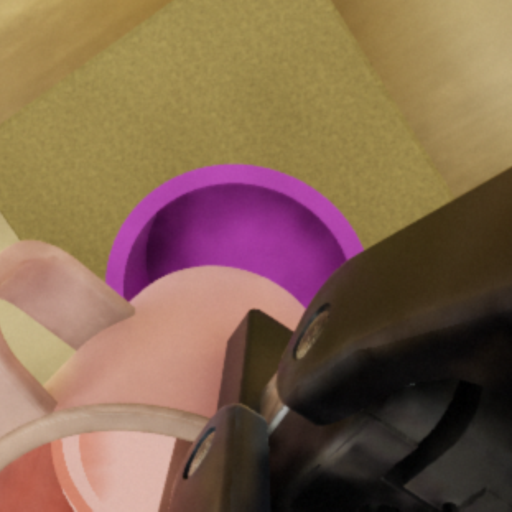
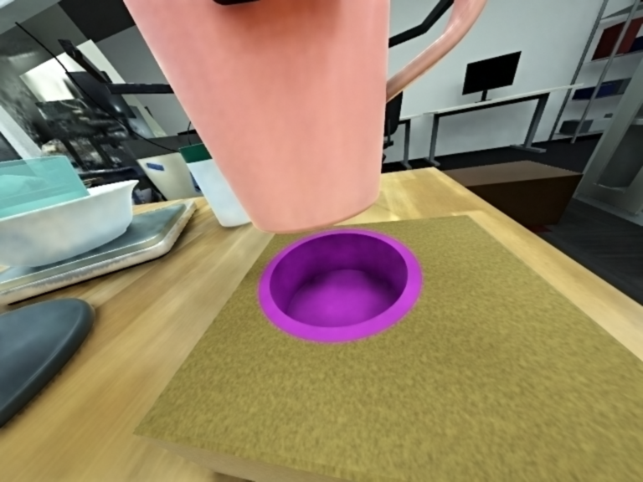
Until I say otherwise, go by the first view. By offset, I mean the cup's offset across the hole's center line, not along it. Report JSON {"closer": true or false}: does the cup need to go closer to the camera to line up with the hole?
{"closer": true}

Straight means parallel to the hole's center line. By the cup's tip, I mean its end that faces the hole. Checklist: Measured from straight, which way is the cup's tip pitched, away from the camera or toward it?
The tip is pitched 6° toward the camera.
